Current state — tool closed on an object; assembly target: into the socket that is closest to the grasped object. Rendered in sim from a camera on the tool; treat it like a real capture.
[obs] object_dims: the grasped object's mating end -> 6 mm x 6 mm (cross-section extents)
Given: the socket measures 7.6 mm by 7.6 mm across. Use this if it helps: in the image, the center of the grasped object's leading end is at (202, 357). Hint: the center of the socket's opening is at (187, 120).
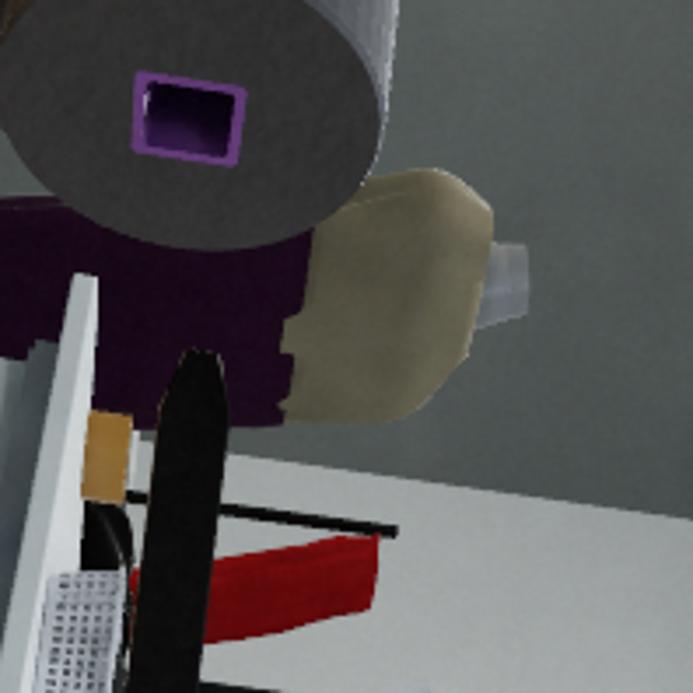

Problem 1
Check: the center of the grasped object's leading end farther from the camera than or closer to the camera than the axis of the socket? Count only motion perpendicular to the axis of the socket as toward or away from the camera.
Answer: Closer
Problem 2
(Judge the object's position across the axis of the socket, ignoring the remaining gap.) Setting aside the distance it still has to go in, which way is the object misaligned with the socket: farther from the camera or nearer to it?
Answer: Nearer
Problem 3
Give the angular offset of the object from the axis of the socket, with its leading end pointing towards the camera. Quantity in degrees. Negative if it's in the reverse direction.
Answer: 4
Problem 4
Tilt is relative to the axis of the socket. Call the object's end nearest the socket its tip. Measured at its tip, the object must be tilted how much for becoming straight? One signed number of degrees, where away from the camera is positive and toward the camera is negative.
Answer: +4°
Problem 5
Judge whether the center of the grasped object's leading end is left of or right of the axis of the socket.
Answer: Right
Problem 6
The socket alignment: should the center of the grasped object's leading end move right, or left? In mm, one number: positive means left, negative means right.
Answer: 4
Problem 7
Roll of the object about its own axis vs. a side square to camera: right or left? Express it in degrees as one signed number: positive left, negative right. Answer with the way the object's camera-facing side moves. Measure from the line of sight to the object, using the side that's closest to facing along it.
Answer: 1
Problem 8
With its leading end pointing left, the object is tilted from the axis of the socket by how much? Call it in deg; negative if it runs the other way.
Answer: 0
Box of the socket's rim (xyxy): [141, 80, 235, 158]
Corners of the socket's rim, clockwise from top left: (146, 80), (235, 94), (227, 158), (141, 145)
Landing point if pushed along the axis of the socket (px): (231, 112)
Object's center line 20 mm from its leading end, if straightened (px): (175, 584)
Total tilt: 4°
